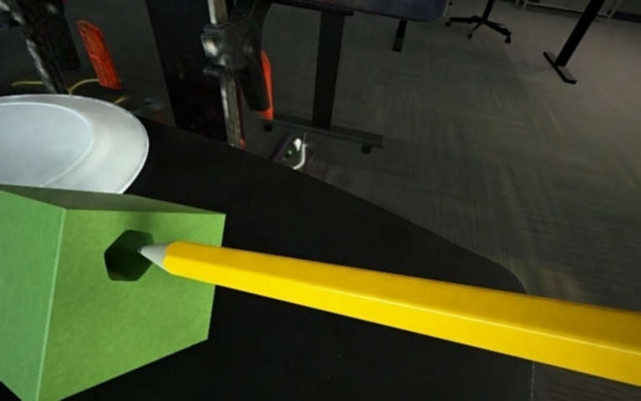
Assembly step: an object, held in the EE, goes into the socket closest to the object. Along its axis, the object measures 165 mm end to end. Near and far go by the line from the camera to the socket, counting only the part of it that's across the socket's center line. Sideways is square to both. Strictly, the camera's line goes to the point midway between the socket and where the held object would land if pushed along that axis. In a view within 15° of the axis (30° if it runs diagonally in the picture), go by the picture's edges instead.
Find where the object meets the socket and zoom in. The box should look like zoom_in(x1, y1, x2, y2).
zoom_in(60, 140, 230, 310)
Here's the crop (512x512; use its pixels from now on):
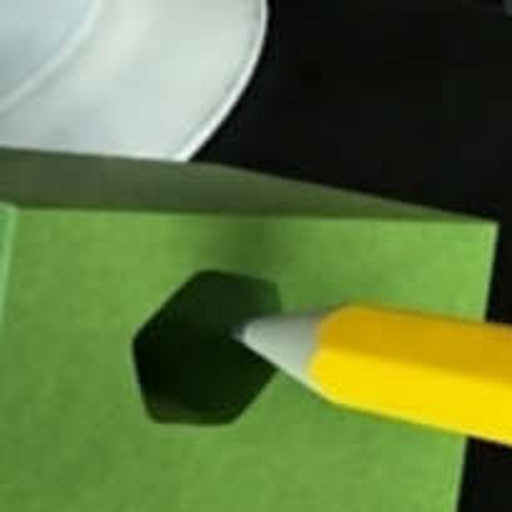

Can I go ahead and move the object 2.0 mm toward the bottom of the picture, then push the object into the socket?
Not yet. Swing the object's back end 4 degrees toward the bottom of the picture and 4 degrees to the far side, pivoting on its leading end. Then make that move, and push it straight in.

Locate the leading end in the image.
(240, 329)

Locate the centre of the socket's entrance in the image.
(216, 348)

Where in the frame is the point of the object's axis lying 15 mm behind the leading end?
(362, 353)

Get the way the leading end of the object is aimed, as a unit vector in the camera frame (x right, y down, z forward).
[-0.87, -0.04, 0.49]

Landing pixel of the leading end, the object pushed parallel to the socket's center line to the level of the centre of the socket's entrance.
(210, 319)
